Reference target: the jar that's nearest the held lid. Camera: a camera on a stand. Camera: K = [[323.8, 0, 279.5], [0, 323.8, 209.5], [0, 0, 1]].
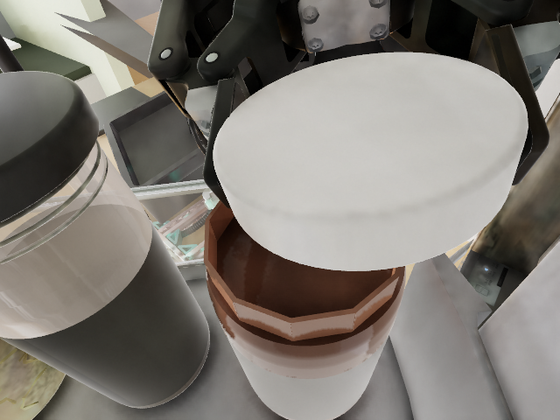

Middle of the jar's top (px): (301, 224)
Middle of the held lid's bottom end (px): (354, 162)
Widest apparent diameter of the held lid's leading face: 281 px
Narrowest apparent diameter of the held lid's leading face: 173 px
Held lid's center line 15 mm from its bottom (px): (350, 114)
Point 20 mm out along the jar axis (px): (299, 180)
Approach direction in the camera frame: [0.08, 0.68, 0.73]
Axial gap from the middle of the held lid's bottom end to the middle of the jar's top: 22.8 mm
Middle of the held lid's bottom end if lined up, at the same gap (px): (299, 172)
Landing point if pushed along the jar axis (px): (348, 215)
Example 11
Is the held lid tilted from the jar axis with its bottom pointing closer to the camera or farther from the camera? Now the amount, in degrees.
Closer, 2 degrees
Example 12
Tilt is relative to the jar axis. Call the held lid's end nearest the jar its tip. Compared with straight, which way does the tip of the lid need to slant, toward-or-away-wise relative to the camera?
Away from the camera
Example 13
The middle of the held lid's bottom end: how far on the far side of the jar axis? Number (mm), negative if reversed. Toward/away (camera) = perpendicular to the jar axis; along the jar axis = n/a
4.9
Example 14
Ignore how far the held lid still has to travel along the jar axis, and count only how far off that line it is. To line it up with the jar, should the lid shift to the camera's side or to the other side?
the camera's side
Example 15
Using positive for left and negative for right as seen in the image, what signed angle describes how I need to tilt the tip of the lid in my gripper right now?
9°
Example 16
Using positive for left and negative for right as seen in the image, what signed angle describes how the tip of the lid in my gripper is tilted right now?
-9°
